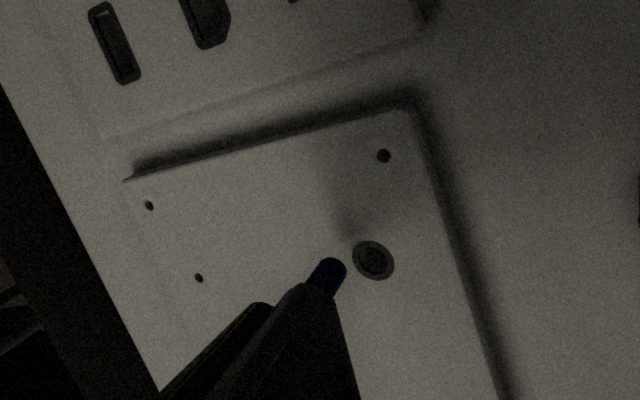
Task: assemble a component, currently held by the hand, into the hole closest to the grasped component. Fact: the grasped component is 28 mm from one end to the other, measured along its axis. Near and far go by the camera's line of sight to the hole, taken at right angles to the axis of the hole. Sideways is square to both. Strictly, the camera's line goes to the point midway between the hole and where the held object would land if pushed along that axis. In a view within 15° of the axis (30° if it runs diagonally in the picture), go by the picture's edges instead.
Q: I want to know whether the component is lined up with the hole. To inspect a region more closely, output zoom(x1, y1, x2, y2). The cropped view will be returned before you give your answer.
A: zoom(280, 190, 410, 320)
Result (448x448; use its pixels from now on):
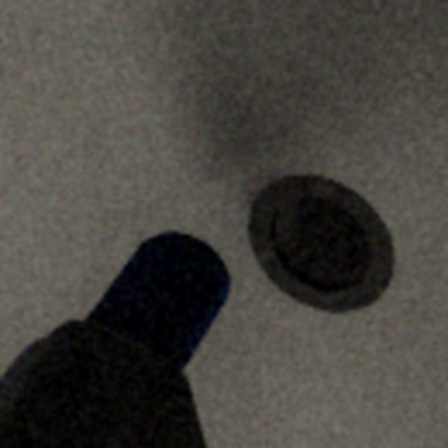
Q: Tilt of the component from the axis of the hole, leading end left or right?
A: left
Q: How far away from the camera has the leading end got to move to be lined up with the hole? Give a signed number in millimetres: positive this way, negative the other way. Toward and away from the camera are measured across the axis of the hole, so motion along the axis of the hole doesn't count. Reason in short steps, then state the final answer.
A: Leading end at [181, 275], hole at [319, 244]
Gap along the axis ≈ 9.0 mm
Pushed straight in, it lands at [228, 220]
Its miss has a component of 39.6 px away from the camera
Scale that way ≈ 9.45 px/mm
Offset = 39.6 / 9.45 = 4.2 mm
=> -4.2
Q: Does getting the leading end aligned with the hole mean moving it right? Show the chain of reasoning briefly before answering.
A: Leading end at [181, 275], hole at [319, 244]
Gap along the axis ≈ 9.0 mm
Pushed straight in, it lands at [228, 220]
Its miss has a component of 85.6 px left
Scale that way ≈ 12.27 px/mm
Offset = 85.6 / 12.27 = 7.0 mm
=> yes
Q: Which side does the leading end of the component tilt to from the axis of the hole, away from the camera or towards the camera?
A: away
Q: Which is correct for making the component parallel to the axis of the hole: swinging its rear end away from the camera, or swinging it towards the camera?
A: away
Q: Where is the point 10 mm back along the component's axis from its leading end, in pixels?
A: [139, 338]
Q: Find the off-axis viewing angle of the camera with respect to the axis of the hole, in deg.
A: 39 degrees
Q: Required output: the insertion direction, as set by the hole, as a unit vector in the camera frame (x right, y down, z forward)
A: [0.46, -0.41, 0.79]
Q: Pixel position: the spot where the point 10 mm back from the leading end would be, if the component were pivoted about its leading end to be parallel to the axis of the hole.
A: [123, 343]
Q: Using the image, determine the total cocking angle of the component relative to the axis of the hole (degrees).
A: 9 degrees
